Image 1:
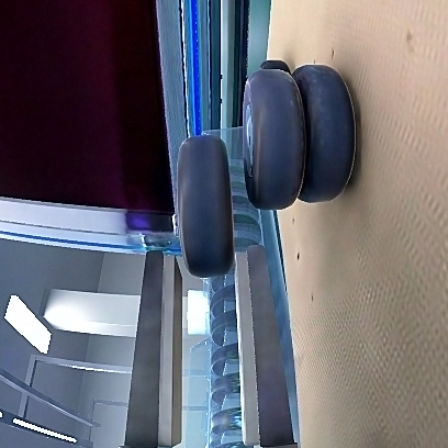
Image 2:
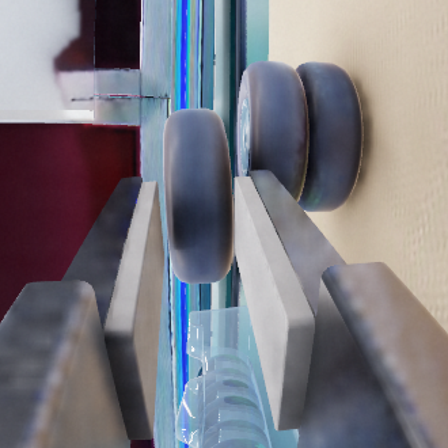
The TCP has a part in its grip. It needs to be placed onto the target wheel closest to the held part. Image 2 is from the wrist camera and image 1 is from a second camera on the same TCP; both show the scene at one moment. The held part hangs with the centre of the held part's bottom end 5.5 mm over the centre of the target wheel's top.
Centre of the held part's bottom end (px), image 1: (230, 204)
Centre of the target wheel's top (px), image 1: (246, 140)
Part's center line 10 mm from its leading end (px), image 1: (198, 206)
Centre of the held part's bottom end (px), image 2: (226, 194)
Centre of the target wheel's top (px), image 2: (242, 137)
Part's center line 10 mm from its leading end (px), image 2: (186, 196)
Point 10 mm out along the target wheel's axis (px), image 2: (206, 136)
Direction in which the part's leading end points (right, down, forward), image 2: [1.00, -0.06, 0.03]
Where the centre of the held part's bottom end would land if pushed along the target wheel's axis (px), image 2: (247, 194)
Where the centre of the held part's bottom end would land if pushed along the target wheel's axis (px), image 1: (248, 204)

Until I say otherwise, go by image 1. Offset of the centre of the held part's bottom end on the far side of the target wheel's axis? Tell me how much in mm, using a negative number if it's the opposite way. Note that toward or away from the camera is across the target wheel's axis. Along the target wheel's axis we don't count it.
-0.6

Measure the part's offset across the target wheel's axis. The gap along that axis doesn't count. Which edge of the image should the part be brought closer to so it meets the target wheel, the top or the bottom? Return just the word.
top

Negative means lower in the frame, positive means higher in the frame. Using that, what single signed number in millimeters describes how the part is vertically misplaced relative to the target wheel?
-20.0 mm

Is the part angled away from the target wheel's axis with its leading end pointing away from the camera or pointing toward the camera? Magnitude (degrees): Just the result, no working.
Toward, 1°

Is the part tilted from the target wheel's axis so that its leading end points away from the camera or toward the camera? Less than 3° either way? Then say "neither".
neither

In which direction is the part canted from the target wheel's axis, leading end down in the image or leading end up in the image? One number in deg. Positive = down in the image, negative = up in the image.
-3
